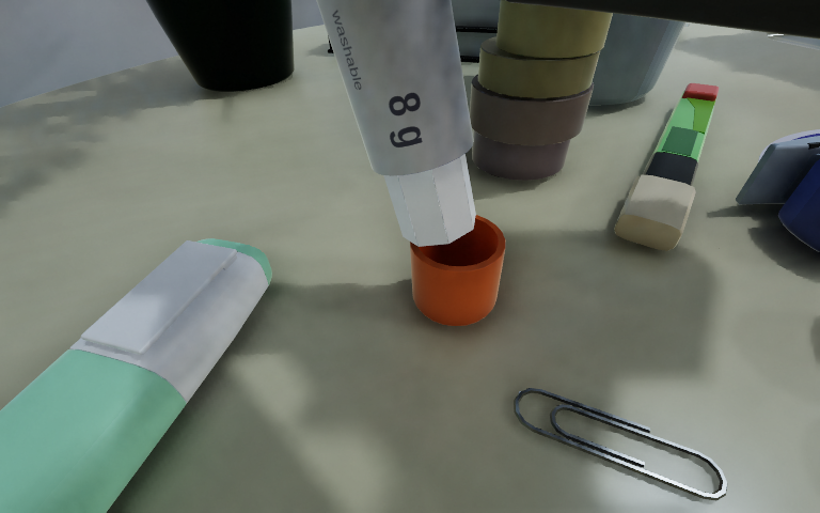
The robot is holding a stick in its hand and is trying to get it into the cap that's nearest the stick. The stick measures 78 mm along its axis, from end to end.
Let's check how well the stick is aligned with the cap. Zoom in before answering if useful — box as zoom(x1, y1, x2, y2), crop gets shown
zoom(250, 0, 690, 440)
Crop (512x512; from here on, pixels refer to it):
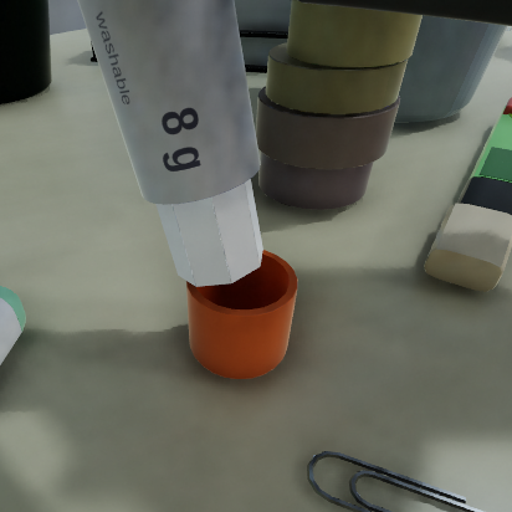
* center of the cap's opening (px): (241,277)
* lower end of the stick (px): (220,261)
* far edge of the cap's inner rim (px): (241,250)
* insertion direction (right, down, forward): [0.04, 0.75, 0.66]
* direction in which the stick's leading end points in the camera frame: [0.25, 0.80, 0.54]
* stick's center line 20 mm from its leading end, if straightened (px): (222,160)
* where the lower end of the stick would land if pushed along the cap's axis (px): (220,275)
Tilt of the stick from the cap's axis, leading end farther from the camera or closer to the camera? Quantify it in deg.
6° closer
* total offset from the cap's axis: 4.1 mm
